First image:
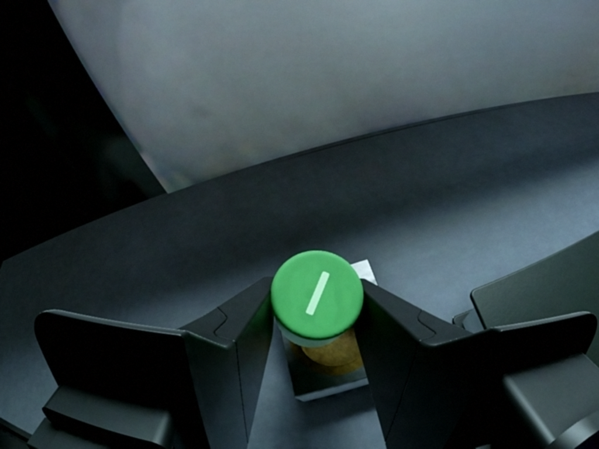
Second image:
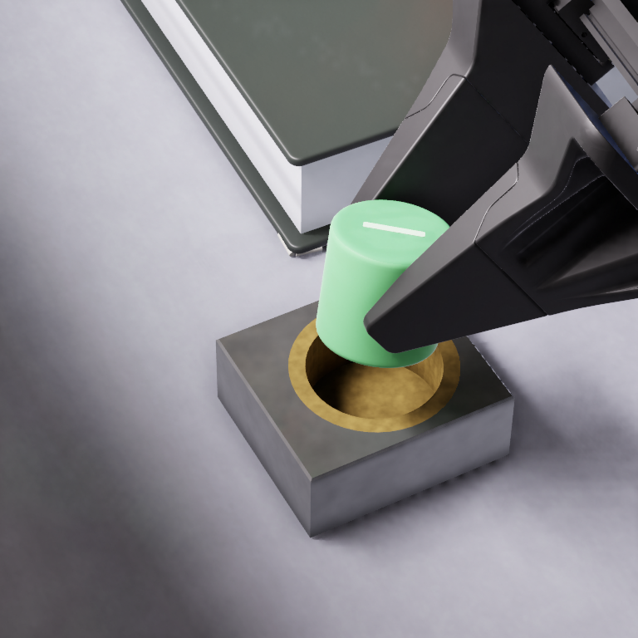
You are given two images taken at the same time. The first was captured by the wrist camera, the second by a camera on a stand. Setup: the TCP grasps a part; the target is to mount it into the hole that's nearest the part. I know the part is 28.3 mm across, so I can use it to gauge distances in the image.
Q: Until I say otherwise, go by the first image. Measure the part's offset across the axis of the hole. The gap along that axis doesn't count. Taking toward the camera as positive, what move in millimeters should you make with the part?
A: 4 mm

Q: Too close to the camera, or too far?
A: Too far.

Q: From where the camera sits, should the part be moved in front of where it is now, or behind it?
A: in front

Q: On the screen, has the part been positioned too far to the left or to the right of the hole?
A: It has been positioned too far to the left.

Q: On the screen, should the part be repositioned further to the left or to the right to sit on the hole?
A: It should be repositioned further to the right.

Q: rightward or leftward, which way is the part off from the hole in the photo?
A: leftward

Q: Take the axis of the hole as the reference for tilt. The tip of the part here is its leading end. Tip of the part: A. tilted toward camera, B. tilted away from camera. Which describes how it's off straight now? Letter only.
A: B

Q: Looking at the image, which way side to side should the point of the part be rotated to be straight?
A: Right

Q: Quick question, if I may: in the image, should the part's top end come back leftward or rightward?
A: It should come back 9° leftward.
